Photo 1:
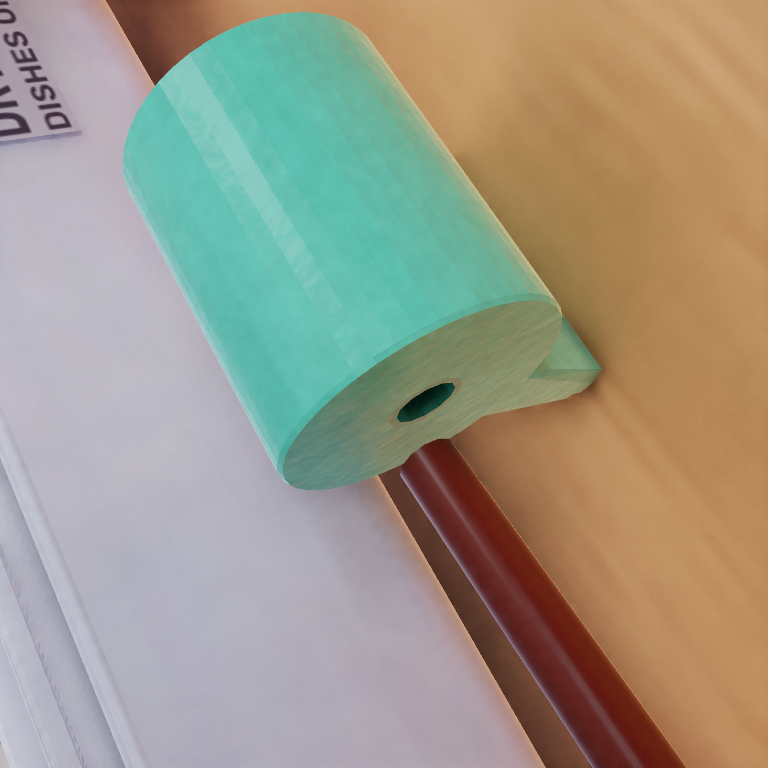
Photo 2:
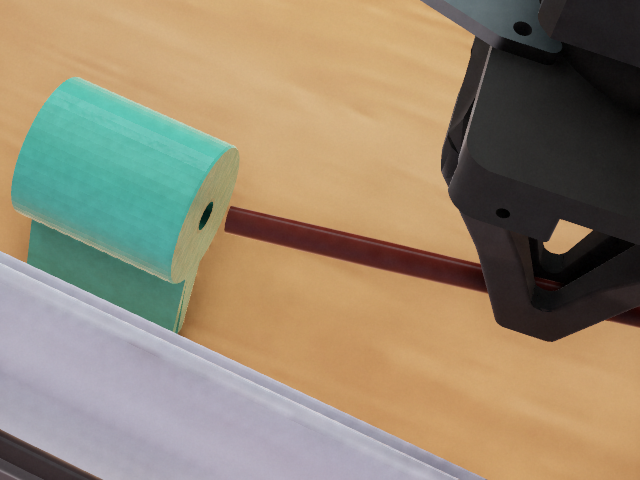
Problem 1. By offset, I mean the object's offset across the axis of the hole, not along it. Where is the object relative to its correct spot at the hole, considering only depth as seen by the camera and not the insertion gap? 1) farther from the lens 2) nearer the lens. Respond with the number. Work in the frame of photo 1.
2
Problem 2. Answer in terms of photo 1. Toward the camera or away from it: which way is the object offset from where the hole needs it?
Toward
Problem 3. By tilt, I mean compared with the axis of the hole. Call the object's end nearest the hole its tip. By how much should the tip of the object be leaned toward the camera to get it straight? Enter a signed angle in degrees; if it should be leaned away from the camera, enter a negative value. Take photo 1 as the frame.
11°
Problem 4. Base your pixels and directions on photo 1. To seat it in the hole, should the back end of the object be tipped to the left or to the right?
left
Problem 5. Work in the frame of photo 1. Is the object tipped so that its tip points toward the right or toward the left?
Its tip points toward the left.
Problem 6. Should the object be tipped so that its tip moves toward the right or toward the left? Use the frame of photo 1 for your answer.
Its tip should move toward the right.
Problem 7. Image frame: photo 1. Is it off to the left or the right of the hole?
left
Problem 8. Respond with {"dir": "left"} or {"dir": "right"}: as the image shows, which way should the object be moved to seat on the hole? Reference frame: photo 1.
{"dir": "right"}
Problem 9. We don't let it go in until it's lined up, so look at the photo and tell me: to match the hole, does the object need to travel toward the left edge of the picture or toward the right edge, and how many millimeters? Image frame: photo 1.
Toward the right edge, 3.1 mm
